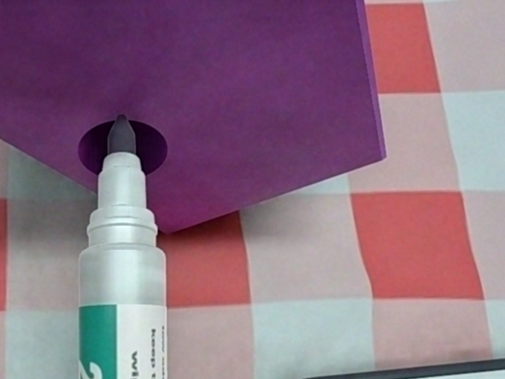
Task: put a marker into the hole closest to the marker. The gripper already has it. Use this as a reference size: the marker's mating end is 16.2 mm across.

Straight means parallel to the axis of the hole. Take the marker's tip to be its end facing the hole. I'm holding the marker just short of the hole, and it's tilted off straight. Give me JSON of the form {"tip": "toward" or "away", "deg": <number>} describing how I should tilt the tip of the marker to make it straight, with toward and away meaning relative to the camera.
{"tip": "away", "deg": 8.3}

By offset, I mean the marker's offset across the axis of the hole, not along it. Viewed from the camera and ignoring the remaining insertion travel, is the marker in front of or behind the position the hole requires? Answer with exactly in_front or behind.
in_front

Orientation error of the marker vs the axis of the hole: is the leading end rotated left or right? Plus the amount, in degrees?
right, 0.5°

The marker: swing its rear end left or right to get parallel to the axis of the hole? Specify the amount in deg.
right, 0.5°
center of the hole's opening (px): x=122, y=153
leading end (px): x=121, y=115
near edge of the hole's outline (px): x=122, y=119
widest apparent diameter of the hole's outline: 90 px
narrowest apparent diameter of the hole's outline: 60 px
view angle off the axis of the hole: 54.0°
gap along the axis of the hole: 2 mm
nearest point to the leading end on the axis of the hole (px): x=122, y=159
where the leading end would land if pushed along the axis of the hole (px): x=121, y=108
